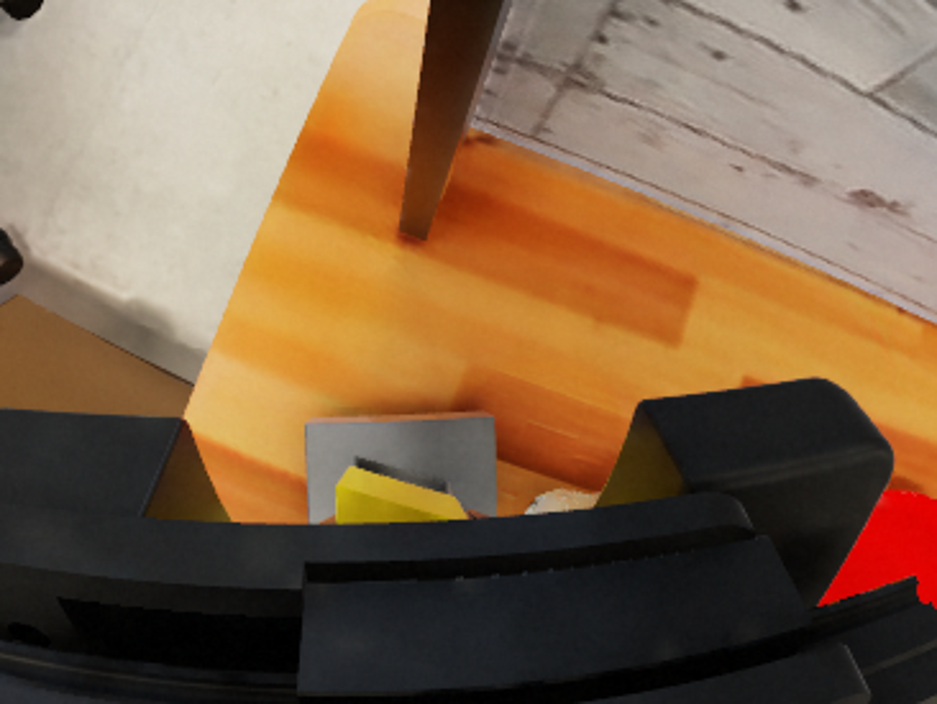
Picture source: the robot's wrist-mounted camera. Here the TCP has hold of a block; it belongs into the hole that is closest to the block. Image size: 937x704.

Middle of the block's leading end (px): (405,554)
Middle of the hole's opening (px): (404,532)
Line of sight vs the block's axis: 13°
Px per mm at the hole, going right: 3.2
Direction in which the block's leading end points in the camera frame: [0.02, 0.27, 0.96]
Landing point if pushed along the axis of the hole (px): (401,517)
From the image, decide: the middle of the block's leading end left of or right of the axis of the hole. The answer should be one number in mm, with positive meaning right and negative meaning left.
-1.2
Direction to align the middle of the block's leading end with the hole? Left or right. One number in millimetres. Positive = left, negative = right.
-1.2
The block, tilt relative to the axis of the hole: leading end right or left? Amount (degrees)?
1° right
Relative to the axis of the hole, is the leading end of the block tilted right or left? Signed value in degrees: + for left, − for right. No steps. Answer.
-1
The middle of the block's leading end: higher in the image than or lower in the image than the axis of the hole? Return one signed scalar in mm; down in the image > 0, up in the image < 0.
-5.2
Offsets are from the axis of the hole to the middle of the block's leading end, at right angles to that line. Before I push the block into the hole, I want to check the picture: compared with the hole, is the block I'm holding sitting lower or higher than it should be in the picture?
higher
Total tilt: 3°
